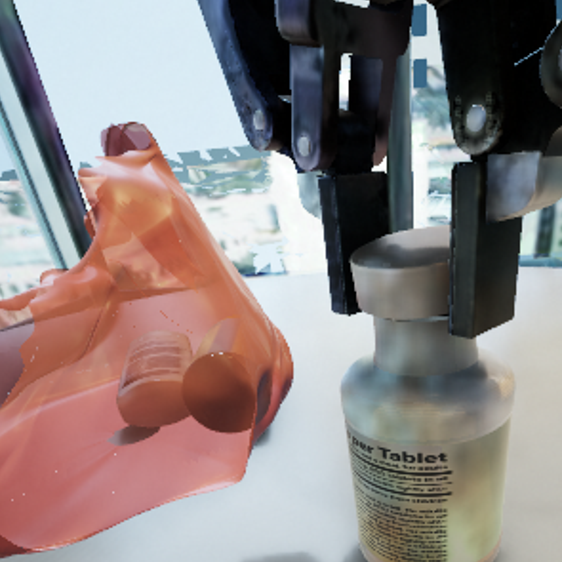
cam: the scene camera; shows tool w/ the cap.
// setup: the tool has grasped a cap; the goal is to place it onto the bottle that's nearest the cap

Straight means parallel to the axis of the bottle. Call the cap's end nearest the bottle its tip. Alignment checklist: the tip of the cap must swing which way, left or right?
left
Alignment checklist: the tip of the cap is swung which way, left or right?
right
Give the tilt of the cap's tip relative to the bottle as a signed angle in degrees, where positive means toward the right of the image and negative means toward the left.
+5°
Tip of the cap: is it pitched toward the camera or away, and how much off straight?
Away, 7°
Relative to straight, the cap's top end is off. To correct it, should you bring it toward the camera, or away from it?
away
